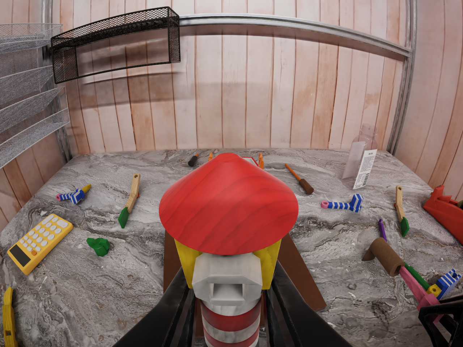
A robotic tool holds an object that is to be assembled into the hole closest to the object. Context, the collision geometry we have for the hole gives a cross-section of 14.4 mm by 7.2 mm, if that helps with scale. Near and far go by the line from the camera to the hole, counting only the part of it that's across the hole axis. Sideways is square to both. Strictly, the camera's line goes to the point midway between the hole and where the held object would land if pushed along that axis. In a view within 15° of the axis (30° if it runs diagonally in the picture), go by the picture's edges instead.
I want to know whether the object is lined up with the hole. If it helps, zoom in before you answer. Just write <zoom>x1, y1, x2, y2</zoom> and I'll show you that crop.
<zoom>340, 230, 440, 330</zoom>
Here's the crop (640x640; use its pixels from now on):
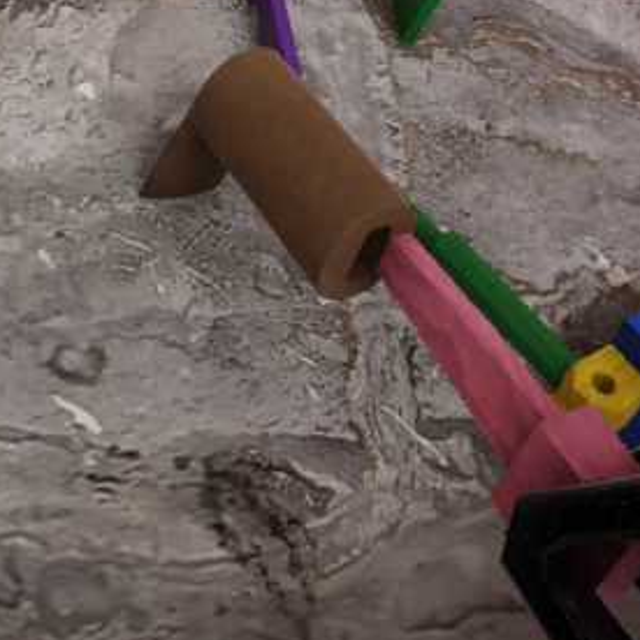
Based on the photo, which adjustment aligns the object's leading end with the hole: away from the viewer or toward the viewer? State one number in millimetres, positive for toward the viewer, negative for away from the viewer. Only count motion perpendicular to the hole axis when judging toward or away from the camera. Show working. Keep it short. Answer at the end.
Leading end at (391, 250), hole at (368, 254)
Gap along the axis ≈ 0.3 mm
Pushed straight in, it lands at (390, 249)
Its miss has a component of 11.5 px away from the viewer
Scale that way ≈ 2.2 px/mm
Offset = 11.5 / 2.2 = 5.2 mm
Answer: 5.2
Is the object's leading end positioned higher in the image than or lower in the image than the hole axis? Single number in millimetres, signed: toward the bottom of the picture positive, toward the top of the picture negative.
-4.2
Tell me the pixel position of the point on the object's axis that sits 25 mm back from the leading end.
(451, 328)
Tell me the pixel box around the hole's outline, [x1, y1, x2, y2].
[342, 224, 394, 283]
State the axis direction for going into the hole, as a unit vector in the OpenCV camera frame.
[0.03, -0.31, 0.95]
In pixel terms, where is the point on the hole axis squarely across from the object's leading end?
(369, 255)
